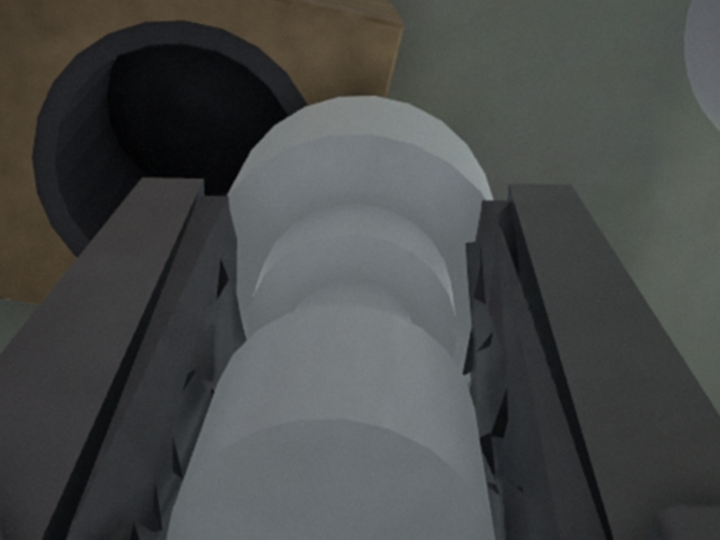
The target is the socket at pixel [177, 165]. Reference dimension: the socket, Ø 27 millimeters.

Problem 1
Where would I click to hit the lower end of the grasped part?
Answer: (361, 224)
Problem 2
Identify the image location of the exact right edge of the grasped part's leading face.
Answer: (492, 245)
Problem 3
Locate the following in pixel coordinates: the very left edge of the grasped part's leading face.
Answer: (230, 203)
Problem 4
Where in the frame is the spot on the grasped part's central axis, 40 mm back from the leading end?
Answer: (333, 469)
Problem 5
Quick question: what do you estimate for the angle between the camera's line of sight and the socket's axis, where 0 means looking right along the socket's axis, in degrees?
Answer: 18°
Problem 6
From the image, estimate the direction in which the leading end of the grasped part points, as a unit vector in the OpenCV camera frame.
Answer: [0.05, -0.32, 0.94]
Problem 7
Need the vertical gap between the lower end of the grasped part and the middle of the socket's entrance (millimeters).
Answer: 18.3 mm
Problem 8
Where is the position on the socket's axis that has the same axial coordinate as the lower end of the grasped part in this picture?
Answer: (153, 222)
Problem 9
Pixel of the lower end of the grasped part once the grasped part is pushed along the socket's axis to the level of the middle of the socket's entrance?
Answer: (353, 167)
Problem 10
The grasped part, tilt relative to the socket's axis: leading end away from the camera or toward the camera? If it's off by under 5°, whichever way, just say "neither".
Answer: neither
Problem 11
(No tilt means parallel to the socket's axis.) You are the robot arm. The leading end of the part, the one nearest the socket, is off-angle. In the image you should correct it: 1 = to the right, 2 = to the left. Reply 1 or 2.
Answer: 2
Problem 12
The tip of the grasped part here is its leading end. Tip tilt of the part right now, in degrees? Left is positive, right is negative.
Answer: -5°
